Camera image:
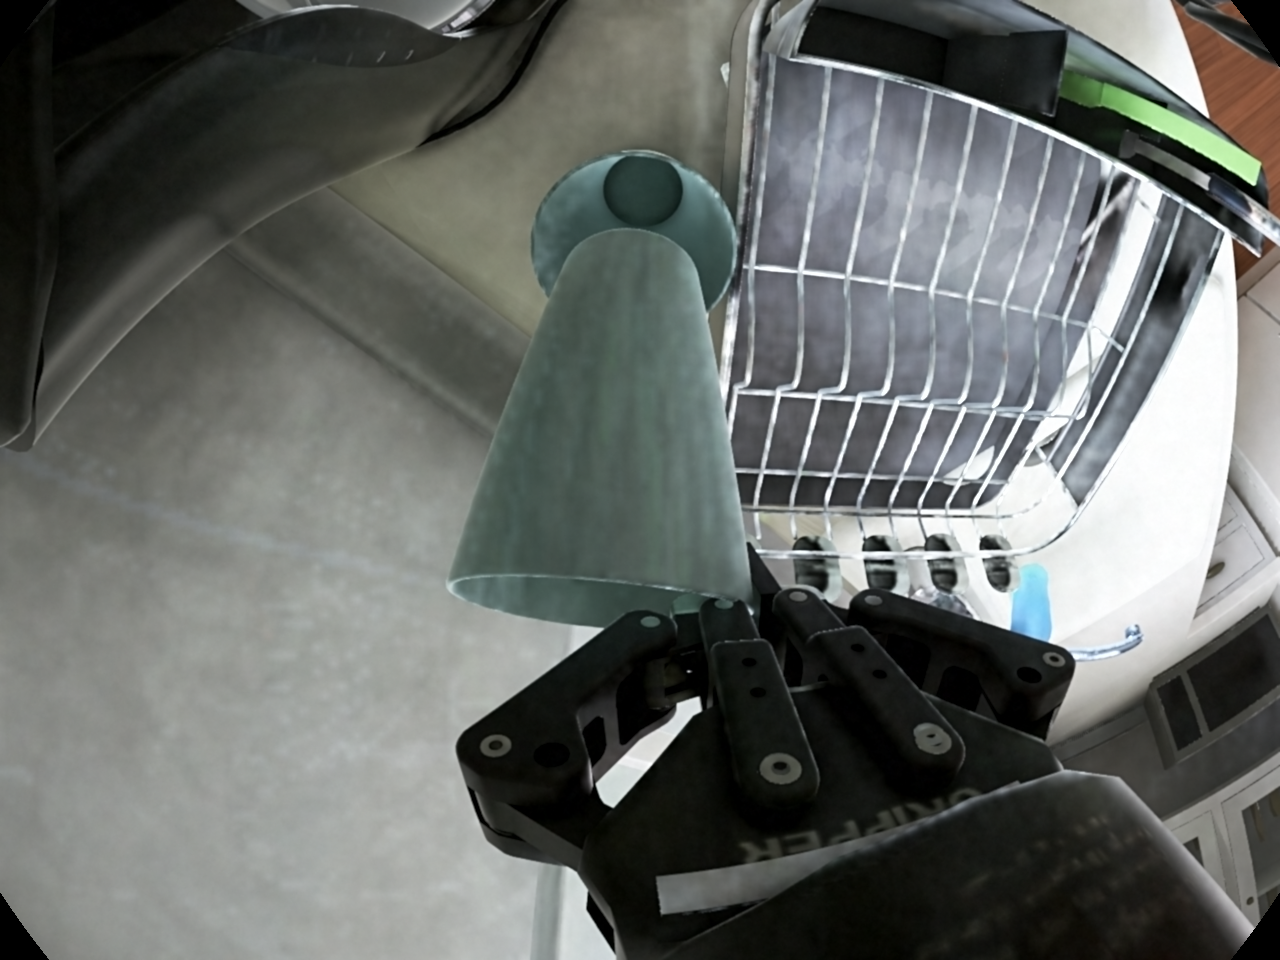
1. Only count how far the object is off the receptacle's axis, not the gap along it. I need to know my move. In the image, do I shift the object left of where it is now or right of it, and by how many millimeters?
Left of it, 1 mm

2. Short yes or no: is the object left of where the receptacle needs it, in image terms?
No

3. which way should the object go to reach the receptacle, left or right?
left

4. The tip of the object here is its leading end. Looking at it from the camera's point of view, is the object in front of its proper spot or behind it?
behind

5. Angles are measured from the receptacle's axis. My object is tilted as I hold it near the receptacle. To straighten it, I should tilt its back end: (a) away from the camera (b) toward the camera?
b

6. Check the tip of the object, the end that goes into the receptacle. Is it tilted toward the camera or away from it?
Toward the camera
